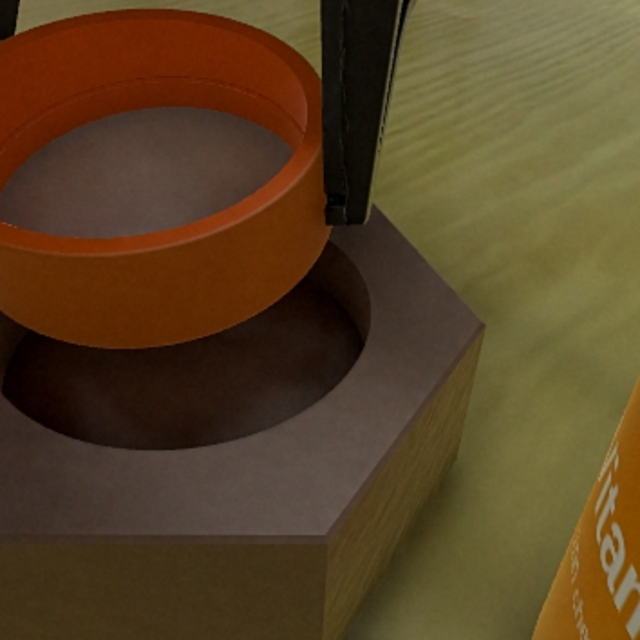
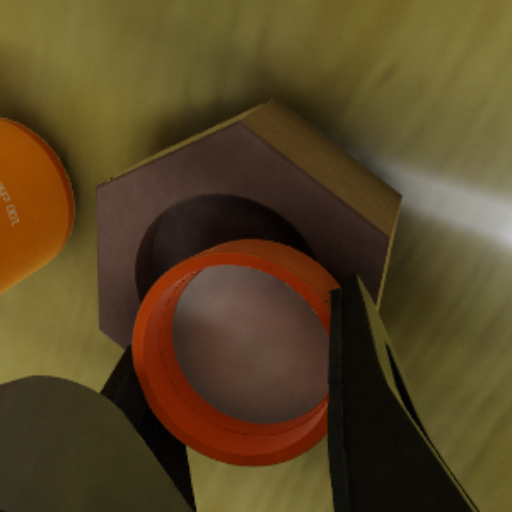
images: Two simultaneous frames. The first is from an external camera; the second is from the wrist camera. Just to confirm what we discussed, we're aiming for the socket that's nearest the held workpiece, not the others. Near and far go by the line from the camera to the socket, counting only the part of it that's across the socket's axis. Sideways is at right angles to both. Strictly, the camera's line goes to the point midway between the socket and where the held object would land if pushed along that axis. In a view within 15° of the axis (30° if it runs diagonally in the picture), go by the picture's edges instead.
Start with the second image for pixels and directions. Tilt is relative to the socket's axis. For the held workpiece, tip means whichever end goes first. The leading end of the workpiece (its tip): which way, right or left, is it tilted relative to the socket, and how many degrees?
Right, 6°
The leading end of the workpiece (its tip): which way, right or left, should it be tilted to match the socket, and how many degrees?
Left, 6°
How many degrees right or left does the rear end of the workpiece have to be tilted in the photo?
6° right.
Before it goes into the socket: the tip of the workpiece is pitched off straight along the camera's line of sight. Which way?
Away from the lens
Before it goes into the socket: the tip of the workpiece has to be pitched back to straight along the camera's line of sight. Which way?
Toward the lens
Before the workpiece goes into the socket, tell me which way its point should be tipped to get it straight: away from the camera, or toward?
Toward
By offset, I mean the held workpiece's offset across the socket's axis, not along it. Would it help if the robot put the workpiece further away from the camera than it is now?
No
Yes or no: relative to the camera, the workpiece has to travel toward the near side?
Yes
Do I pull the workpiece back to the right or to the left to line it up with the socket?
left
